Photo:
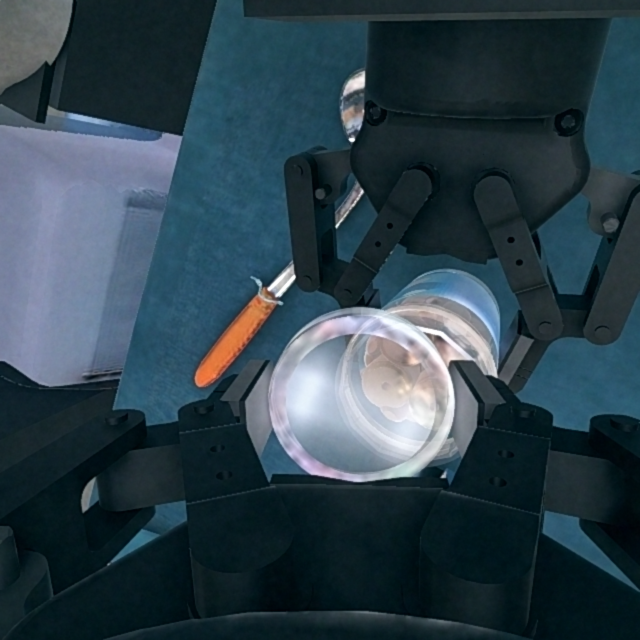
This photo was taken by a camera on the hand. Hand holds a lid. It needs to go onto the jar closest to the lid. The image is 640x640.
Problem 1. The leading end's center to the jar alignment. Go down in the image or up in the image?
down
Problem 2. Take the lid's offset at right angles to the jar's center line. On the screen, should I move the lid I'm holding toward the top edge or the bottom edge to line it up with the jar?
bottom
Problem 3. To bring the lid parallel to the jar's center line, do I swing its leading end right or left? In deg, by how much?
15 deg right
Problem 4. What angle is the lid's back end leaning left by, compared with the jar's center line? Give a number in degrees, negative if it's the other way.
-15
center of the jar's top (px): [406, 395]
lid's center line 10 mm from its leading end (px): [359, 404]
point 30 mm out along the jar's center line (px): [386, 435]
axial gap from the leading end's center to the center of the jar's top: 11.1 mm
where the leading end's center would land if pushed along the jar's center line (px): [368, 381]
